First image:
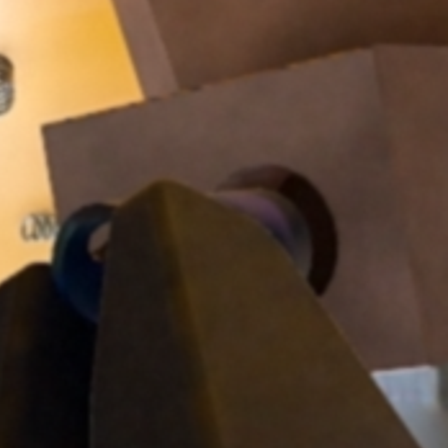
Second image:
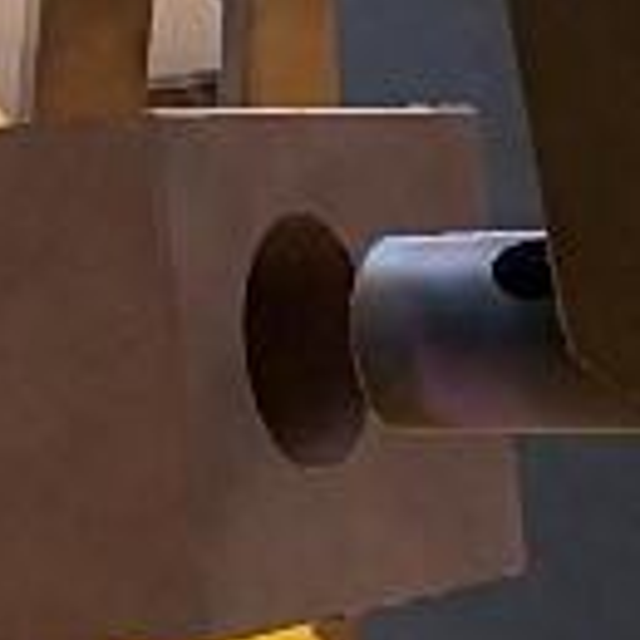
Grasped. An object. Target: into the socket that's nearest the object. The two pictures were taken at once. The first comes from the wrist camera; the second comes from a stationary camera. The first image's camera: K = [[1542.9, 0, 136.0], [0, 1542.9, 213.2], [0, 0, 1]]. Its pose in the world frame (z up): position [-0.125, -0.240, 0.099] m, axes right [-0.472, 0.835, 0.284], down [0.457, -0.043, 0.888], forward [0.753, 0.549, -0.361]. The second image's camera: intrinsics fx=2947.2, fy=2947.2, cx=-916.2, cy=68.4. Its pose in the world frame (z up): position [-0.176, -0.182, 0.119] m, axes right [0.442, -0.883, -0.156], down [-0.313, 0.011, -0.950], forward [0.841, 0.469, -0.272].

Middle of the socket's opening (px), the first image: (267, 242)
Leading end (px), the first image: (264, 247)
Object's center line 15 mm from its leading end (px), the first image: (131, 266)
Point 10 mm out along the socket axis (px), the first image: (196, 255)
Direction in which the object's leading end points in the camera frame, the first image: [0.63, -0.06, 0.77]
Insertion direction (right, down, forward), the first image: [0.56, -0.08, 0.82]
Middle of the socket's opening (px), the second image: (310, 342)
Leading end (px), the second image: (387, 334)
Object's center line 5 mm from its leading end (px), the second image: (506, 332)
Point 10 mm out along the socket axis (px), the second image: (532, 334)
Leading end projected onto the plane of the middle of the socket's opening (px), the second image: (281, 338)
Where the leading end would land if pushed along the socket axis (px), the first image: (297, 241)

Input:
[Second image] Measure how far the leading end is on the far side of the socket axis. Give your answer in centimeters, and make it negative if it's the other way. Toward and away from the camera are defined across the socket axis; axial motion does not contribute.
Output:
-0.26

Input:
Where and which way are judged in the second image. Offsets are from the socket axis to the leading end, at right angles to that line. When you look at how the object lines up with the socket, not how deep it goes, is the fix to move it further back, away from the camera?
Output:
Yes

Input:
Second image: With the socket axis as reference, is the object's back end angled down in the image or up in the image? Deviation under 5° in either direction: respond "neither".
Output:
neither

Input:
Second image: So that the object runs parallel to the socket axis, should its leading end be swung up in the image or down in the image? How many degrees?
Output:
Down, 1°

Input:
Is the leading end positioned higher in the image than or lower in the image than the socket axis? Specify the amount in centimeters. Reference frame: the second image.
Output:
Higher, 0.02 cm

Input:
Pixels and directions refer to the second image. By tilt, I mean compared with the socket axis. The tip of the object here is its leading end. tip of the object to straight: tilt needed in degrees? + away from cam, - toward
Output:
+5°

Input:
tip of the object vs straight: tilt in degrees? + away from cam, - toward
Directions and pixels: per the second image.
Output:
-5°
